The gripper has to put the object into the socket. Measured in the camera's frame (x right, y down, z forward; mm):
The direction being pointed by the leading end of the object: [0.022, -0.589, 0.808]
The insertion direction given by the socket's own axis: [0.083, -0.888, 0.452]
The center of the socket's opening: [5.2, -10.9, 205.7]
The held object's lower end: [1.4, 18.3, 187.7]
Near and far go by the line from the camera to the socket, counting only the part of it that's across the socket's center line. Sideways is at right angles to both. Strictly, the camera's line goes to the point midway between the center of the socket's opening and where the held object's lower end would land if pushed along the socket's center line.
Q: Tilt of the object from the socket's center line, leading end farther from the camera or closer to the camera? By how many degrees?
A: 27 degrees farther

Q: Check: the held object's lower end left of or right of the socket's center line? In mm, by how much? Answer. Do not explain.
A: 1.0 mm left

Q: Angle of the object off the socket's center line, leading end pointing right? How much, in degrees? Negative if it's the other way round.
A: -2

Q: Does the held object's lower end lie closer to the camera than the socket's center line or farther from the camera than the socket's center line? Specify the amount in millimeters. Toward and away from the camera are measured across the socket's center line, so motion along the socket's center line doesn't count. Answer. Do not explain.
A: 2.7 mm closer
